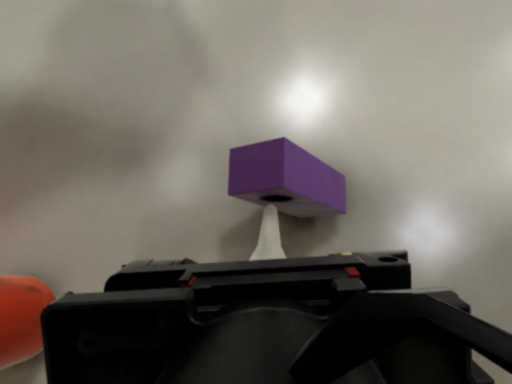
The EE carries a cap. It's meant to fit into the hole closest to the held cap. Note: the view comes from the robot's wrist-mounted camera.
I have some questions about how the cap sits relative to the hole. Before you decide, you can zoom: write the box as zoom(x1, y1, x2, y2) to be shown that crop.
zoom(210, 180, 310, 280)
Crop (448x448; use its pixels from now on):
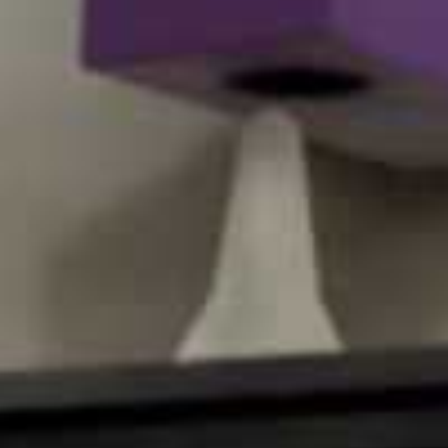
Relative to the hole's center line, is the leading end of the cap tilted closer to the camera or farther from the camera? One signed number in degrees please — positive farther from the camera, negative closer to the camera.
9
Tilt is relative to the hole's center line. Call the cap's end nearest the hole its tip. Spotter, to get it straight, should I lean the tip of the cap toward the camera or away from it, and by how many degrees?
Toward the camera, 9°
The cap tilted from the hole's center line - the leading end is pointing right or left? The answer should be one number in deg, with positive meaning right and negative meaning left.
1
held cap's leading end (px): (273, 112)
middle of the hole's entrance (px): (299, 83)
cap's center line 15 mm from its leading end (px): (268, 234)
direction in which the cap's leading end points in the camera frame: [0.05, -0.93, 0.37]
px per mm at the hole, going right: 8.4
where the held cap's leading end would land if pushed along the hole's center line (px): (273, 83)
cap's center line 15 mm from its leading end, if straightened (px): (271, 238)
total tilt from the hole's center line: 9°
